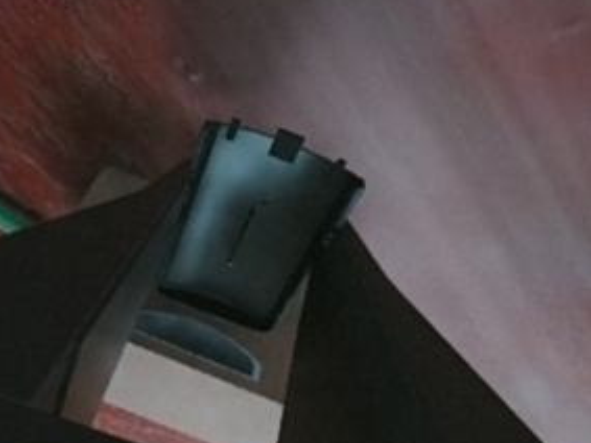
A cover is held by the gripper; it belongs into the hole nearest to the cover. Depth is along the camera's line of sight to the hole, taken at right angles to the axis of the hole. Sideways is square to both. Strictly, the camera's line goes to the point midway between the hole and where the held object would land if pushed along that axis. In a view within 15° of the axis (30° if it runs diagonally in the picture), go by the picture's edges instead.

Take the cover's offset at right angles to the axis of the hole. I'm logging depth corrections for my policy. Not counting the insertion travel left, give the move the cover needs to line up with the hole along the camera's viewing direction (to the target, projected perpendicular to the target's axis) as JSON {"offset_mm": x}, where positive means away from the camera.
{"offset_mm": -1.9}

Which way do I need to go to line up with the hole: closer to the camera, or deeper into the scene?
Closer to the camera.

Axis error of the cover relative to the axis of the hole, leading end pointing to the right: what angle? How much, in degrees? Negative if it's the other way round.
3

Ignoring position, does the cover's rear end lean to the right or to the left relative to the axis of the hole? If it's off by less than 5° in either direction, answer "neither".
neither

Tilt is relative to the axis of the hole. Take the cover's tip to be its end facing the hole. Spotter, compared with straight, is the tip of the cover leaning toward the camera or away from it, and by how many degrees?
Toward the camera, 2°

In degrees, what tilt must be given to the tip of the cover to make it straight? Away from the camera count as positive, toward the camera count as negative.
+2°

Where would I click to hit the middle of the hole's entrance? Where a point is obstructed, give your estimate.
[195, 337]

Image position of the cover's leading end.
[212, 307]

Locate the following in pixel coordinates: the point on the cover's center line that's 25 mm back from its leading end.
[239, 248]

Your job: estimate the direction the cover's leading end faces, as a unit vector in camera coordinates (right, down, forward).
[-0.28, 0.73, 0.63]

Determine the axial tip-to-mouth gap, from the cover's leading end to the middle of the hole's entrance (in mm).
14.1

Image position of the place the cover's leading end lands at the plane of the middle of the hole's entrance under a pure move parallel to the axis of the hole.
[197, 332]

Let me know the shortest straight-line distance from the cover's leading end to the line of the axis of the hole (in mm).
2.0
